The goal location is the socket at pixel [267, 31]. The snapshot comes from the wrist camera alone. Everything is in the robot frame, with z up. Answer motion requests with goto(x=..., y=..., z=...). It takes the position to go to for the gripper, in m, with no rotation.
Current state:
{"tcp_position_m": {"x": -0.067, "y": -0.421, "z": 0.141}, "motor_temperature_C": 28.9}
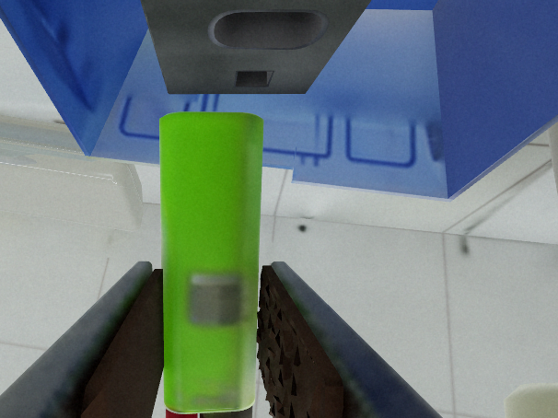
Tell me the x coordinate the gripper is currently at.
-0.067 m
